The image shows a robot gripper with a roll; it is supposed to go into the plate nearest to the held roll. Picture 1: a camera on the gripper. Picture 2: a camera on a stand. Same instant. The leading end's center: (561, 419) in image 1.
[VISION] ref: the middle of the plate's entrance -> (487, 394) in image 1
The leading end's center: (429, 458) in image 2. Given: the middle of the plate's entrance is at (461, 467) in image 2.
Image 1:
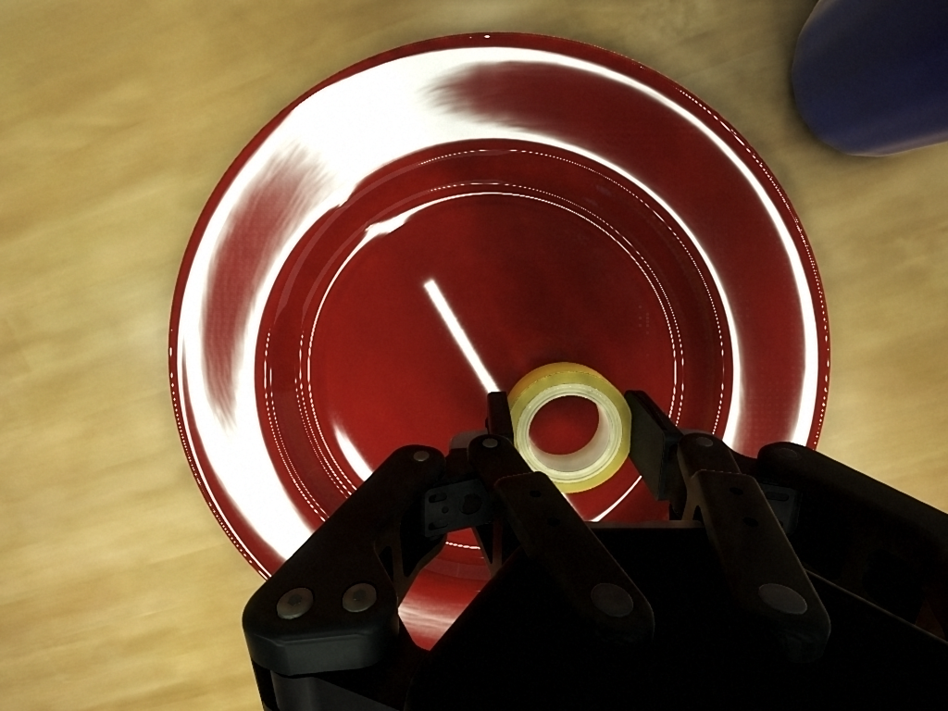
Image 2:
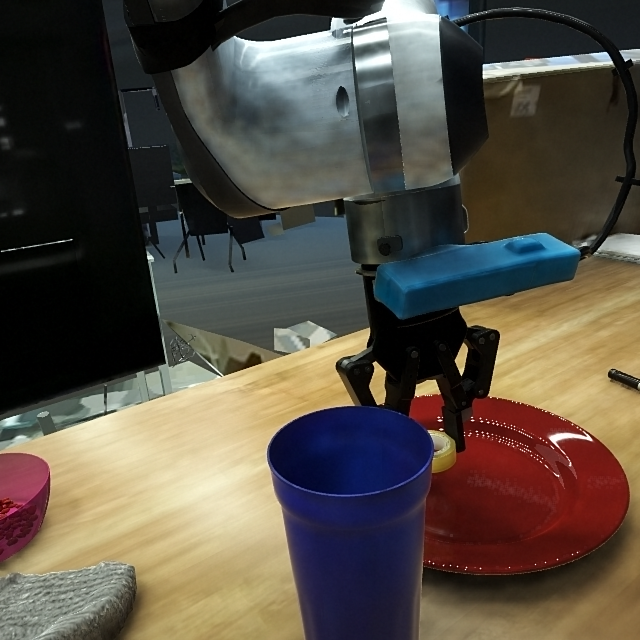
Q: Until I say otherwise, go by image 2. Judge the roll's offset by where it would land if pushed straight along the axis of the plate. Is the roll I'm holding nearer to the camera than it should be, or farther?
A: It's nearer than it should be.

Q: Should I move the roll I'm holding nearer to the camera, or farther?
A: I should move it farther.

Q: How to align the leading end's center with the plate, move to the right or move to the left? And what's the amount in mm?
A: Right, 27.2 mm

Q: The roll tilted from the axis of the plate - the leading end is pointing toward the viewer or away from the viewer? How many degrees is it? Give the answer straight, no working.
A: Away, 1°

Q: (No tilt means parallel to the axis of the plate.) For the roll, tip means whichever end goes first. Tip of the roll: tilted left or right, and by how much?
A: Right by 3°

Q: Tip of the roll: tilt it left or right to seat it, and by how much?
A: Left by 3°
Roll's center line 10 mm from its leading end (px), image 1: (566, 429)
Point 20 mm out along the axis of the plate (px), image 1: (486, 409)
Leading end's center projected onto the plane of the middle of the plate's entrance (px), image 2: (429, 471)
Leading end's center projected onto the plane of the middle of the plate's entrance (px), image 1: (556, 408)
